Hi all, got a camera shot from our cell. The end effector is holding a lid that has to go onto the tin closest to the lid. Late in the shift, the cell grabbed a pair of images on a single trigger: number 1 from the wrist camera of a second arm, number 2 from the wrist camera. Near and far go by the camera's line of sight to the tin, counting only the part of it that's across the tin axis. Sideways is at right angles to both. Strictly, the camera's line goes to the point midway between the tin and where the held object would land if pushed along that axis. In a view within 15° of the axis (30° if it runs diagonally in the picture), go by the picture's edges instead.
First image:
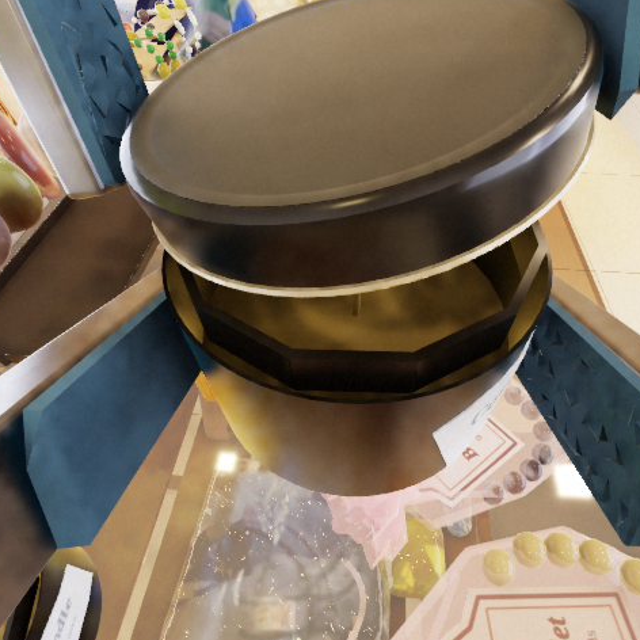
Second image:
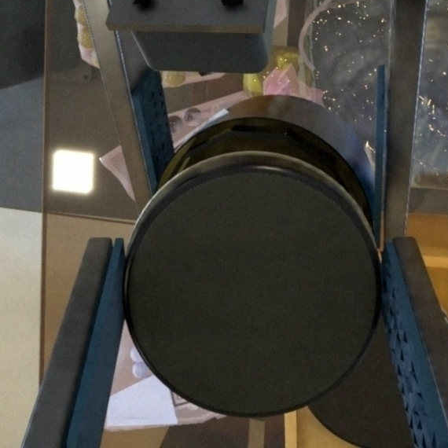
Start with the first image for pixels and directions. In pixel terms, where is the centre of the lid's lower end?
[354, 133]
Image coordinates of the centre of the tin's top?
[357, 210]
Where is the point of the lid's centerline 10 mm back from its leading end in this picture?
[340, 66]
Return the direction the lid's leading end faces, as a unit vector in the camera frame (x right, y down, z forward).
[0.20, 0.60, 0.77]
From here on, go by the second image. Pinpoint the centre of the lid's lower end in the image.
[251, 276]
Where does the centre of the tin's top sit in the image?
[255, 234]
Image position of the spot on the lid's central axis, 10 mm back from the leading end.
[252, 293]
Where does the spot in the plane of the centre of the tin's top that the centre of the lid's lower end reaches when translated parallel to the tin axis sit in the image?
[257, 262]
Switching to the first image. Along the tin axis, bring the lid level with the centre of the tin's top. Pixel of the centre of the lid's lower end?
[353, 181]
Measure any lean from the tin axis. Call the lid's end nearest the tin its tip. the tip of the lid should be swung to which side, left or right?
left
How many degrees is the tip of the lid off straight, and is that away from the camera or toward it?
2°, away from the camera
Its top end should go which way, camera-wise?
Away from the camera.
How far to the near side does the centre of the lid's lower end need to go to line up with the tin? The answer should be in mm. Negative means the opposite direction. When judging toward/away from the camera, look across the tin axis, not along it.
8.2
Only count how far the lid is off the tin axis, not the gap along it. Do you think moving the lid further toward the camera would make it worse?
No
